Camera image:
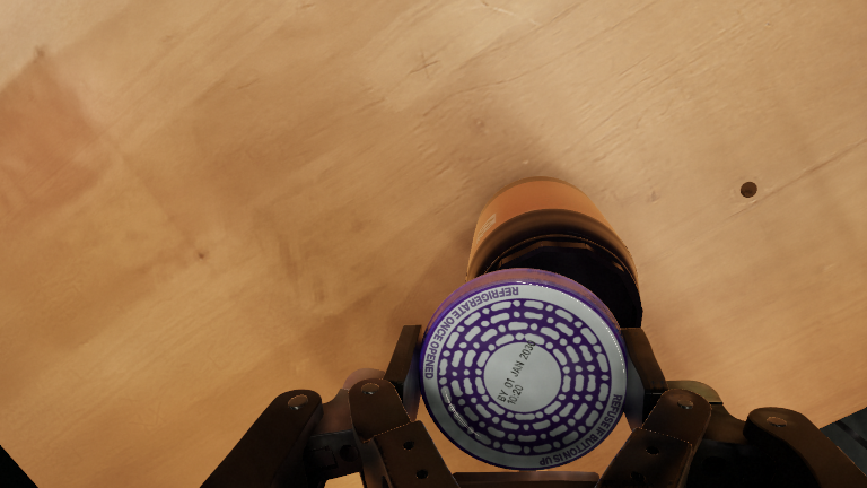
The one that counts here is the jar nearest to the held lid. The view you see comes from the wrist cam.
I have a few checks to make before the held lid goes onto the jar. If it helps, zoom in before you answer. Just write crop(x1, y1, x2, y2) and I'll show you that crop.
crop(360, 128, 720, 488)
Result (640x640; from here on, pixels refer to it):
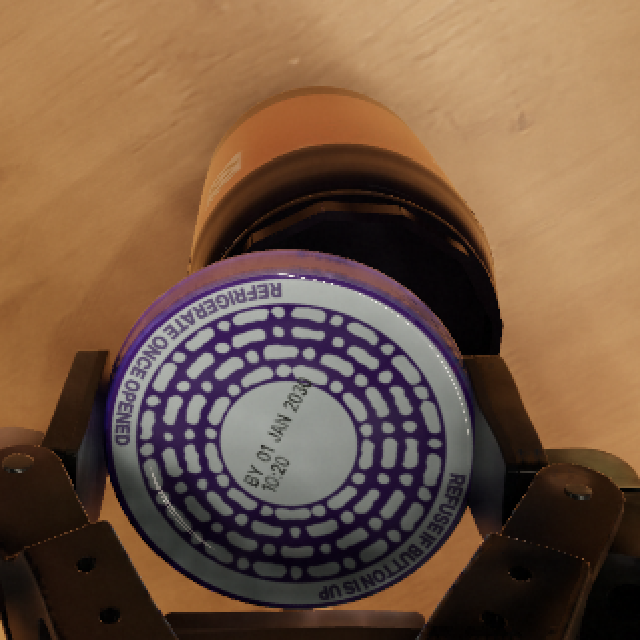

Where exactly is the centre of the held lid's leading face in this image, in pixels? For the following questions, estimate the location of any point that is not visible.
(286, 423)

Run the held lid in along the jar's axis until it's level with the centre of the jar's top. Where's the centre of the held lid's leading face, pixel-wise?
(283, 369)

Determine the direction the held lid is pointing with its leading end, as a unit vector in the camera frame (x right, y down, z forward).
[0.13, -0.25, 0.96]

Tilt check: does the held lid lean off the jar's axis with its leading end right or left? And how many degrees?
0°

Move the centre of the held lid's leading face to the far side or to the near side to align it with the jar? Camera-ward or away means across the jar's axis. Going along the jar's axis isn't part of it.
near side

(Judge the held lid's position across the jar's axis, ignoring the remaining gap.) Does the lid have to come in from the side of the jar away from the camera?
Yes

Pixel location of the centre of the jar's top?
(350, 349)
